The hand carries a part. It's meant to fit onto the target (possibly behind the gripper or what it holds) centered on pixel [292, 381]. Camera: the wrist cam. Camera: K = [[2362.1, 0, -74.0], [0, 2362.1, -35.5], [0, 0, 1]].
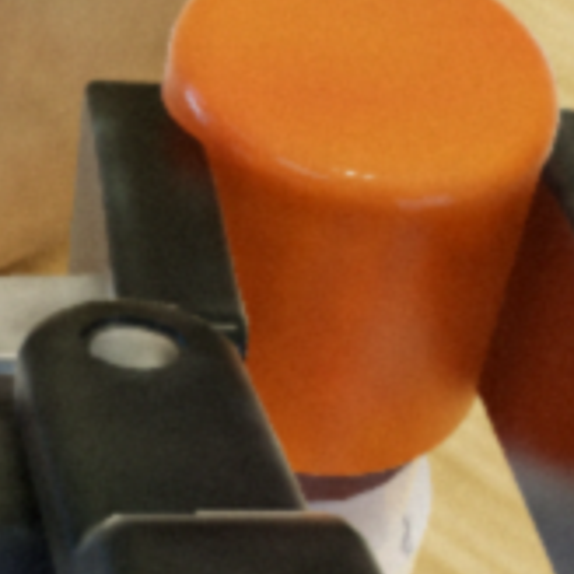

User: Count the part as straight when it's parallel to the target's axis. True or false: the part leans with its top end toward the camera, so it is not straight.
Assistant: False

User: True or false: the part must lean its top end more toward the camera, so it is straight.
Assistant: True

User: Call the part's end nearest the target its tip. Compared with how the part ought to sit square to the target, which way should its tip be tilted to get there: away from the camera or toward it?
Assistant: Away from the camera
